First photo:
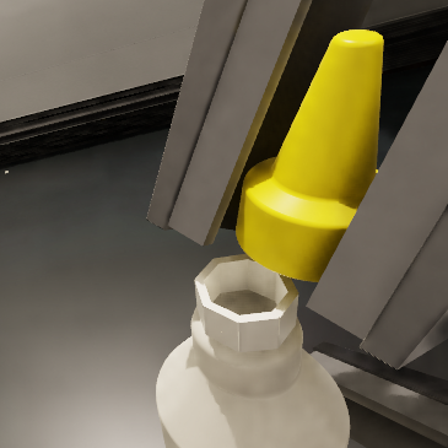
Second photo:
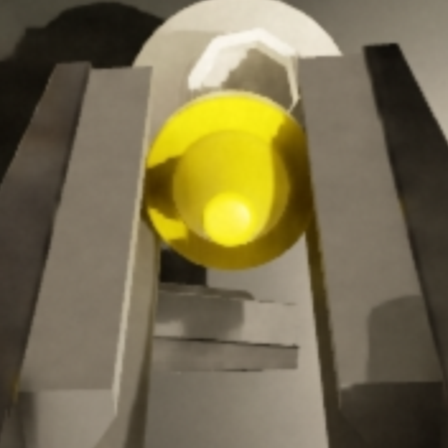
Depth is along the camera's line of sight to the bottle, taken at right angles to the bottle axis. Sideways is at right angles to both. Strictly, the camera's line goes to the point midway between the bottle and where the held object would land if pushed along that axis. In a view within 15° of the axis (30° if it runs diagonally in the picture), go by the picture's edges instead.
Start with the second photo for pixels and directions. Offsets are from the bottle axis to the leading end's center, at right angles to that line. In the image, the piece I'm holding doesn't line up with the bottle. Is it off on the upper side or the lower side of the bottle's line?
lower
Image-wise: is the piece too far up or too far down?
Too far down
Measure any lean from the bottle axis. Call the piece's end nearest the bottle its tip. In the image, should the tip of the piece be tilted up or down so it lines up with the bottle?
down
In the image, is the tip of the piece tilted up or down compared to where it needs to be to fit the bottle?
up
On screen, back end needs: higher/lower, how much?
Higher, 8°
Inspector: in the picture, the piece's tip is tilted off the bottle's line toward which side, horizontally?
Right
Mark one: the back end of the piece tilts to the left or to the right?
left
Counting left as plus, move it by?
-2 mm
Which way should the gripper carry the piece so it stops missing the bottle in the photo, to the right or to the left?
It should carry it to the right.
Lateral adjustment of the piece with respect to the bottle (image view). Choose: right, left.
Right
